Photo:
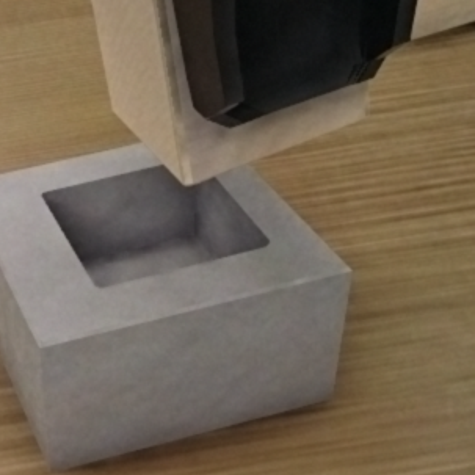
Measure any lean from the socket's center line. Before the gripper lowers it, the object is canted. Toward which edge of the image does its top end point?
Left
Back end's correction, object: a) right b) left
a
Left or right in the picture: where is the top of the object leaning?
Left
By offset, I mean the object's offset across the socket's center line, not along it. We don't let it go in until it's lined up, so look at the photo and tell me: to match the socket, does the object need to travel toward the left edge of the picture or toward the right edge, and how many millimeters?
Toward the left edge, 13.0 mm
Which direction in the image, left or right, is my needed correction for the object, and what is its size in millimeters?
Left, 13.0 mm
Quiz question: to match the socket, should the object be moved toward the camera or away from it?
Away from it
